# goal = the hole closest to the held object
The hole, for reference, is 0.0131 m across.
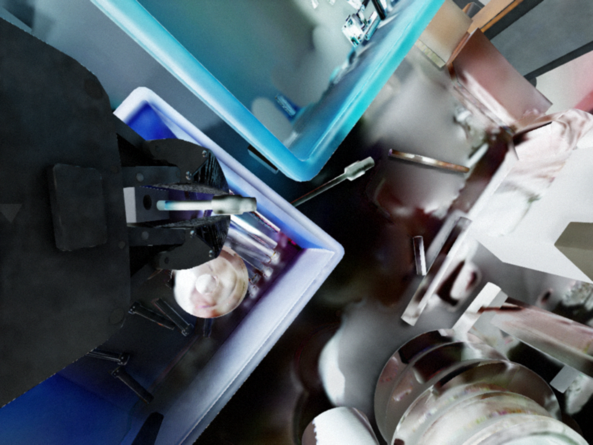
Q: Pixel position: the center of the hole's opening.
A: (147, 202)
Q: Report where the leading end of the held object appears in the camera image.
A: (160, 205)
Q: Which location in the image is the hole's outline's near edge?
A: (142, 202)
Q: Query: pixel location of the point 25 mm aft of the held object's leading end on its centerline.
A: (186, 205)
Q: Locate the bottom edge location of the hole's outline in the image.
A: (147, 210)
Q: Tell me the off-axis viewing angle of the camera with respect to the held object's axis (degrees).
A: 55
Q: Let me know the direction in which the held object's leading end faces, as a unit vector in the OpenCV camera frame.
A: [-1.00, 0.01, 0.06]
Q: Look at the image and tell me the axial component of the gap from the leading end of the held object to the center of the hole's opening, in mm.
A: 2.4
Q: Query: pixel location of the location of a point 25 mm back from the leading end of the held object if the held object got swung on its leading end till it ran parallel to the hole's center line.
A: (188, 205)
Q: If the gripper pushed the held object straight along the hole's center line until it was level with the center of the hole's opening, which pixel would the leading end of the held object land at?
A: (157, 205)
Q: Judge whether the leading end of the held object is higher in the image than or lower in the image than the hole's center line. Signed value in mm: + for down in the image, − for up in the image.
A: +2.7
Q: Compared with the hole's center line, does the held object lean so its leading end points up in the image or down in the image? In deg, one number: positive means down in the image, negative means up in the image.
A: +1
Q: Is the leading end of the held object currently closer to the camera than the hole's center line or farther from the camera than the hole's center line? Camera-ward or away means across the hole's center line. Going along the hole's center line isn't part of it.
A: farther
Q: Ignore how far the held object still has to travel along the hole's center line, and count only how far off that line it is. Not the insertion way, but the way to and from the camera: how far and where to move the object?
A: 15.7 mm closer to the camera
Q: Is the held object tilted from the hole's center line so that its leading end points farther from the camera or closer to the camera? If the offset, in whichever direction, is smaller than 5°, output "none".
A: farther
